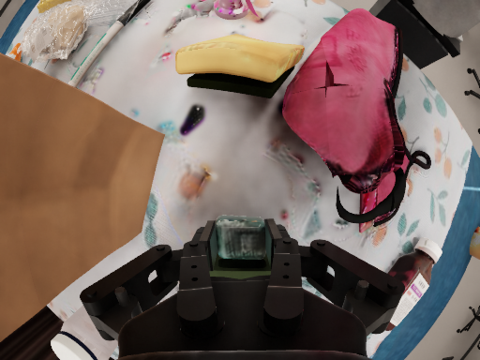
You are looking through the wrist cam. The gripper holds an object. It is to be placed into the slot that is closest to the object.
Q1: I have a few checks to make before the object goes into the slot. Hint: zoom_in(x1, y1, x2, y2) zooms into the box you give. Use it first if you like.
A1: zoom_in(190, 200, 290, 300)
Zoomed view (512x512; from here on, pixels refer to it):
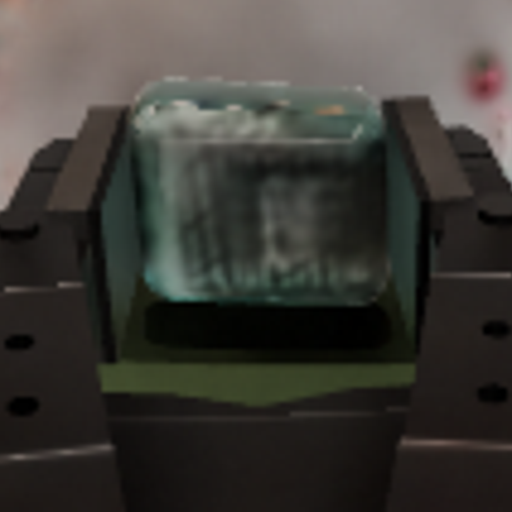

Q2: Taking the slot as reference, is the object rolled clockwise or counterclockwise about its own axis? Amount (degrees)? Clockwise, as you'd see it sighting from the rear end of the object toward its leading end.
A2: clockwise, 2°

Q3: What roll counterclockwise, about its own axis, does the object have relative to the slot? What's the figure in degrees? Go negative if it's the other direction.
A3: -2

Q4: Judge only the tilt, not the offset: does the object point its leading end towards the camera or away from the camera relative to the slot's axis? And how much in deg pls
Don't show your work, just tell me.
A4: away, 6°
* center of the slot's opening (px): (266, 323)
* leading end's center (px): (265, 287)
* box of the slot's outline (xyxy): [140, 298, 392, 350]
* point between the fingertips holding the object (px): (260, 179)
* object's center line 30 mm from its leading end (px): (270, 103)
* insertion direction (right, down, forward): [-0.02, 1.00, 0.05]
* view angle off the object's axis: 60°
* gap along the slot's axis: 6.1 mm
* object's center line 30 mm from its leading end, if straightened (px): (269, 97)
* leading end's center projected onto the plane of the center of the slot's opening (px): (264, 323)
